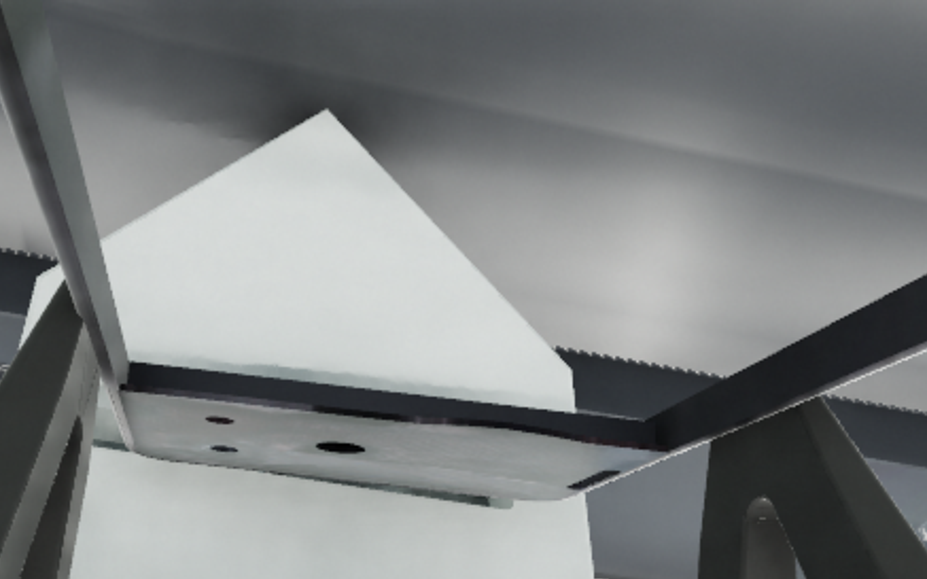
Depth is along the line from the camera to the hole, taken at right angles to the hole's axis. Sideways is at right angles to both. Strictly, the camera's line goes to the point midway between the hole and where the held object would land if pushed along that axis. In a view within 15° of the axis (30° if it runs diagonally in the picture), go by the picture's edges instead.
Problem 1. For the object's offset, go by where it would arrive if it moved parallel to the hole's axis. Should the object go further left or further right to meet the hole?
left

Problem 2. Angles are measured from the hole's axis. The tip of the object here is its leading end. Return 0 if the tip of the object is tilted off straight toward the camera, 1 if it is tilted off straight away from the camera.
1

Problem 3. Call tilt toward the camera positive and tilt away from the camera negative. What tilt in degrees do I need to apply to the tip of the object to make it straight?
+19°
